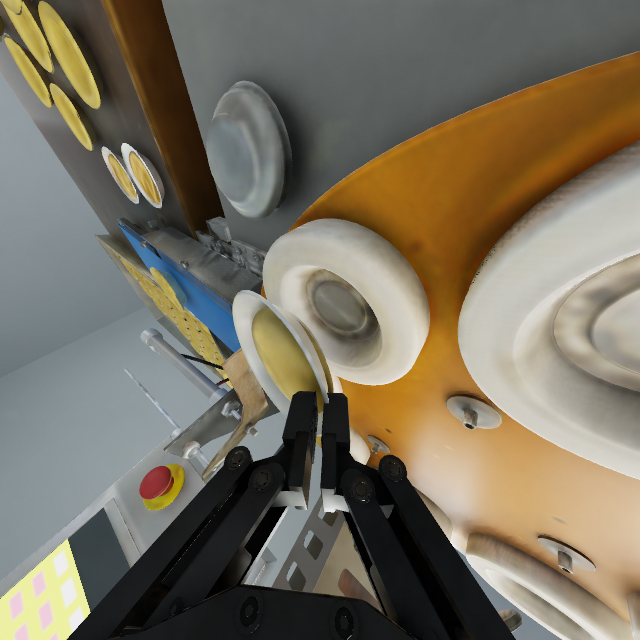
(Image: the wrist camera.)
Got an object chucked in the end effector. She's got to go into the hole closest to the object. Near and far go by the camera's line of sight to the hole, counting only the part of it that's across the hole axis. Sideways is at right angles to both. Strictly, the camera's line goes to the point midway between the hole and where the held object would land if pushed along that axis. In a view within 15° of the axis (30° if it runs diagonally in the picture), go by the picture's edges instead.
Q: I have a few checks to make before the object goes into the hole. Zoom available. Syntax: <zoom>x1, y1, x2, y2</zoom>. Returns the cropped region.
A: <zoom>170, 200, 420, 450</zoom>
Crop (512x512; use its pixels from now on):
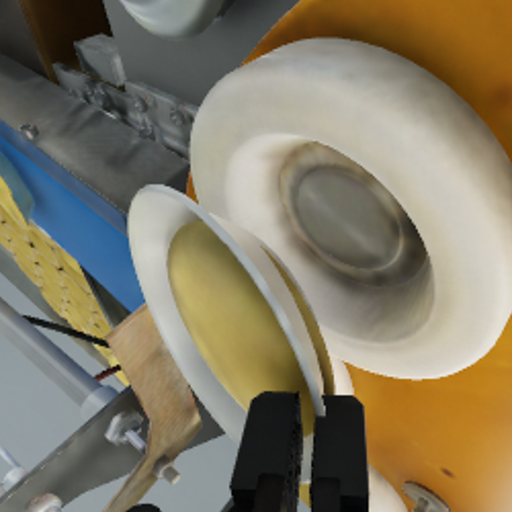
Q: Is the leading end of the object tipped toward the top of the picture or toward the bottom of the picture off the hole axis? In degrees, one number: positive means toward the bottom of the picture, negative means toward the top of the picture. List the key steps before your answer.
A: Leading end at [259, 310]
10 mm back along its center line: [226, 330]
If it were straight, that would be at [231, 337]
The difference has a component of 8.4 px toward the top of the picture
At about 4.2 px/mm, that's 8.4 / 4.2 = 2.0 mm
Its tail end leans asin(2.0 / 10) = 12° that way, so its leading end points toward the bottom of the picture
=> 12
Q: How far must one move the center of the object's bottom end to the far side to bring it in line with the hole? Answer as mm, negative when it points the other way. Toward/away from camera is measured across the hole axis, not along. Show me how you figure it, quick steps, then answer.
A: Leading end at [259, 310], hole at [318, 250]
Gap along the axis ≈ 26.5 mm
Pushed straight in, it lands at [320, 250]
Its miss has a component of 1.5 px to the near side
Scale that way ≈ 2.03 px/mm
Offset = 1.5 / 2.03 = 0.7 mm
=> 0.7
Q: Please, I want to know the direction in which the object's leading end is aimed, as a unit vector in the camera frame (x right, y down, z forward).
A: [0.72, -0.40, 0.57]
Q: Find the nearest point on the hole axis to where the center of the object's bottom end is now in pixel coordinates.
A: [257, 310]
